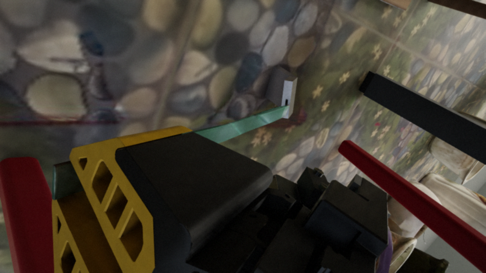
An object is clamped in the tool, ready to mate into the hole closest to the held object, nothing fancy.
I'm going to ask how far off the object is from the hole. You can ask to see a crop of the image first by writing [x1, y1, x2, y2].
[220, 50, 320, 150]
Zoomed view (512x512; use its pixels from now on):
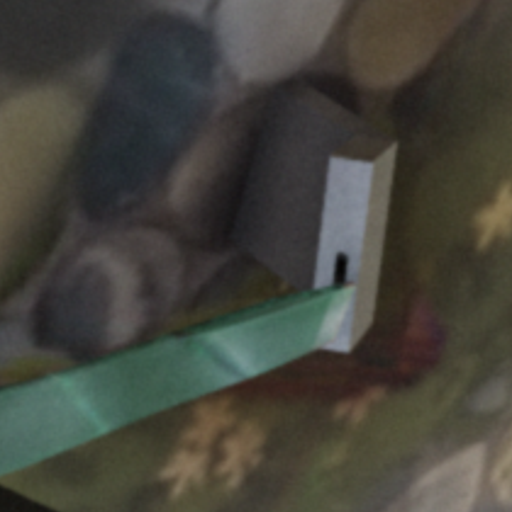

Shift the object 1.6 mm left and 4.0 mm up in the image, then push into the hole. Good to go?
Not yet. Tilt the object's tail end 4.7° right and 8.0° down in the image, pivoting on its leading end. Turn it 11.9° counterclockwise, as seen from its tail end. Then make that move, and push it straight in.
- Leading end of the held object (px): (342, 311)
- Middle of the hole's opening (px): (337, 292)
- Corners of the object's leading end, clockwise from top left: (351, 280), (357, 282), (334, 343), (327, 340)
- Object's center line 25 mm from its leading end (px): (310, 322)
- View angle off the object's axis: 16.6°
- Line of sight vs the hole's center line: 17.4°
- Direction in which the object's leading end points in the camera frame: [0.40, -0.16, 0.90]
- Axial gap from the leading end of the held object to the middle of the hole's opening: 1.3 mm
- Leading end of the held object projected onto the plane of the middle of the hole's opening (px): (343, 310)
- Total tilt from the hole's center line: 9.4°
